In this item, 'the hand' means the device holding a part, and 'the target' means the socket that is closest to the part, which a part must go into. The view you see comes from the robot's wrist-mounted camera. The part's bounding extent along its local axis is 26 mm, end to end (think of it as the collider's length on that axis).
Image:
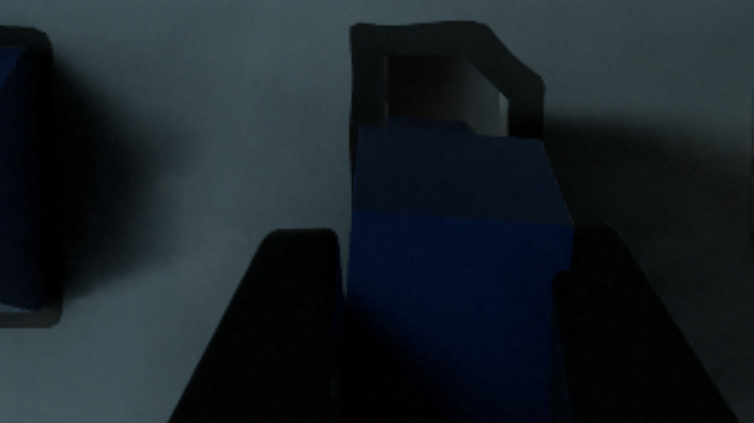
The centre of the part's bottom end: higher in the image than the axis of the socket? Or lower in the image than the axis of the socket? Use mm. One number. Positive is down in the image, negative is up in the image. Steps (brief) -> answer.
Leading end at [431, 223], socket at [446, 168]
Gap along the axis ≈ 6.4 mm
Pushed straight in, it lands at [430, 205]
Its miss has a component of 36.2 px down in the image
Scale that way ≈ 12.16 px/mm
Offset = 36.2 / 12.16 = 3.0 mm
Final answer: 3.0
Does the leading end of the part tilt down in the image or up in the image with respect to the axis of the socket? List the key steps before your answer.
Leading end at [431, 223]
20 mm back along its center line: [437, 344]
If it were straight, that would be at [436, 303]
The difference has a component of 42.2 px down in the image
At about 16.07 px/mm, that's 42.2 / 16.07 = 2.6 mm
Its back end leans asin(2.6 / 20) = 7° that way, so its leading end points up in the image
Final answer: up
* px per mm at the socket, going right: 12.4
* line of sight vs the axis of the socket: 11°
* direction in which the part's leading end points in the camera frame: [-0.05, -0.26, 0.97]
